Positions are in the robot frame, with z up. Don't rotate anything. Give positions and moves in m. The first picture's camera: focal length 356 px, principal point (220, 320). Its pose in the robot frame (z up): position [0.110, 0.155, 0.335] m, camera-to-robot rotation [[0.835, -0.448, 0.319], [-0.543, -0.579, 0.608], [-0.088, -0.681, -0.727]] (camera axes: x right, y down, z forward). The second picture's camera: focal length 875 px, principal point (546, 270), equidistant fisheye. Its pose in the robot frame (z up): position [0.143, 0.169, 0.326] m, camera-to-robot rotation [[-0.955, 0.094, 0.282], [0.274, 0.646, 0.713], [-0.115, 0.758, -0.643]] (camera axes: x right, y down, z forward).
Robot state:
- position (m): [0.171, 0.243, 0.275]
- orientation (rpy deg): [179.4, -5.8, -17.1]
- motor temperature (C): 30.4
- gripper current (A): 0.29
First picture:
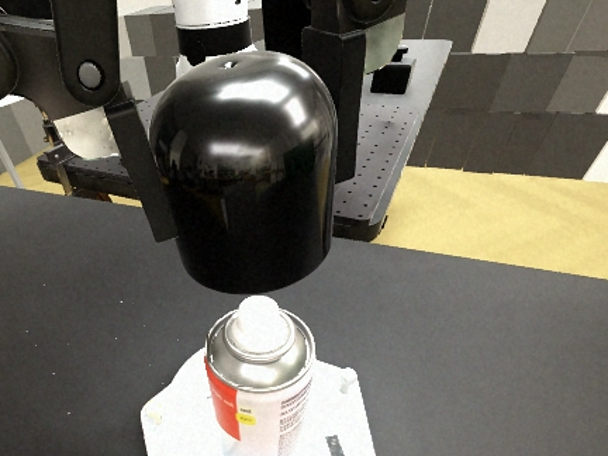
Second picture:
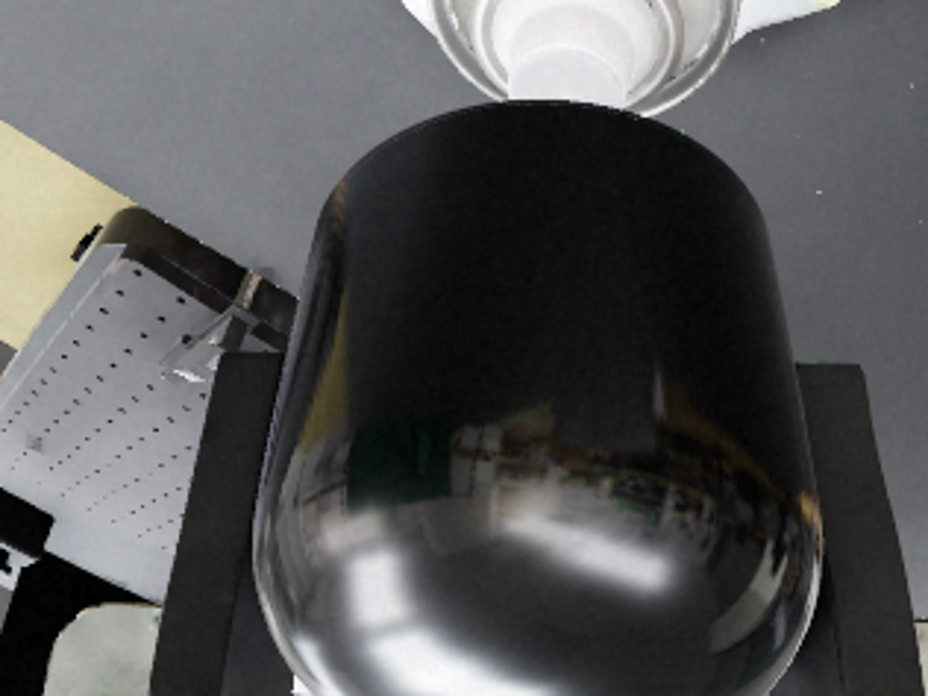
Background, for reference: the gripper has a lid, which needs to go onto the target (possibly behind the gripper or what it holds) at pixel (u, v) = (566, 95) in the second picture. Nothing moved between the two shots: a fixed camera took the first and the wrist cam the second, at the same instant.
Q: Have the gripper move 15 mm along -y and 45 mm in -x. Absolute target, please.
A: [0.126, 0.228, 0.275]
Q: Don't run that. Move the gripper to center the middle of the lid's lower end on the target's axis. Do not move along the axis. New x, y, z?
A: [0.171, 0.240, 0.275]
